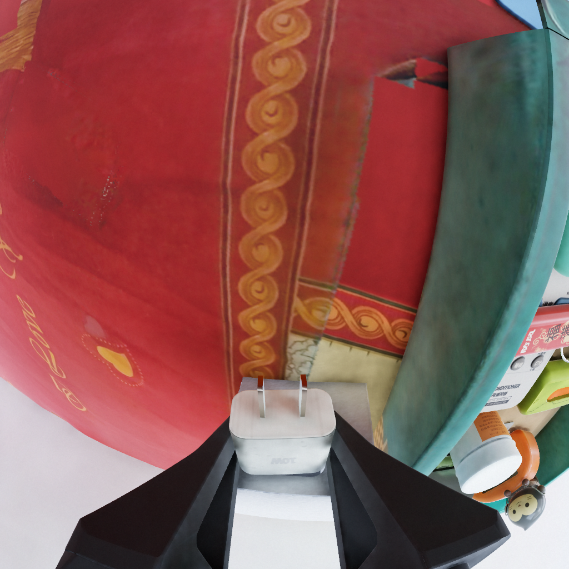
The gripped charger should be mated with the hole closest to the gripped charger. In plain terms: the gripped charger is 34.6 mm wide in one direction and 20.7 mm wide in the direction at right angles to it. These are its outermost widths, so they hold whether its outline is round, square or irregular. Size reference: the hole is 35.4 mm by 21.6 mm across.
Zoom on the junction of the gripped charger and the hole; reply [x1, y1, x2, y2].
[160, 340, 340, 520]
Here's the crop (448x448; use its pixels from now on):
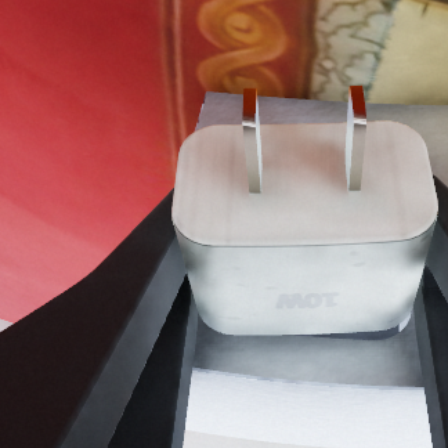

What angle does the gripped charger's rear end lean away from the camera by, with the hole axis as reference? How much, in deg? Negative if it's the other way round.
1

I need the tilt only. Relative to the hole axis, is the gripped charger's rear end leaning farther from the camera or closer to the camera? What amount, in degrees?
1° farther

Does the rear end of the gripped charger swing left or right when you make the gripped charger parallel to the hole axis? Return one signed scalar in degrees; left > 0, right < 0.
1

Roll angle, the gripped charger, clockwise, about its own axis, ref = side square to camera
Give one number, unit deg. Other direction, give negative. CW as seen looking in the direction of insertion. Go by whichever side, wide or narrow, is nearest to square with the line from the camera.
-2

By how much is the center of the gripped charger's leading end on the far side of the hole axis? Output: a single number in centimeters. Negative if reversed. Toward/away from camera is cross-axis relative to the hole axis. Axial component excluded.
-0.2

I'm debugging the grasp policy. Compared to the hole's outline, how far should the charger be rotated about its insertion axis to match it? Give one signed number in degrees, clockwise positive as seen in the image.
8°

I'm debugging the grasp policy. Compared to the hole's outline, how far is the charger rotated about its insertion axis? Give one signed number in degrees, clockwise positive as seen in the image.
-8°

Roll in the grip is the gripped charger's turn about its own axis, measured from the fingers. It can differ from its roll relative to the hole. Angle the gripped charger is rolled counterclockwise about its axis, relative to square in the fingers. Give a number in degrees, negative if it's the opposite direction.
1

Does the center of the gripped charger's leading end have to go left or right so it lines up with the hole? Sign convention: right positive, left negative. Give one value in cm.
0.0
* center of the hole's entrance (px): (306, 279)
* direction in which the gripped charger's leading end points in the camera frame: [0.00, 0.88, 0.47]
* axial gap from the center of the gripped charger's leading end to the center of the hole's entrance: 0.2 cm
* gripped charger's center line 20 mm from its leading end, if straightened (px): (301, 223)
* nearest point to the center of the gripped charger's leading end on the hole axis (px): (305, 274)
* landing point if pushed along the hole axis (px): (305, 287)
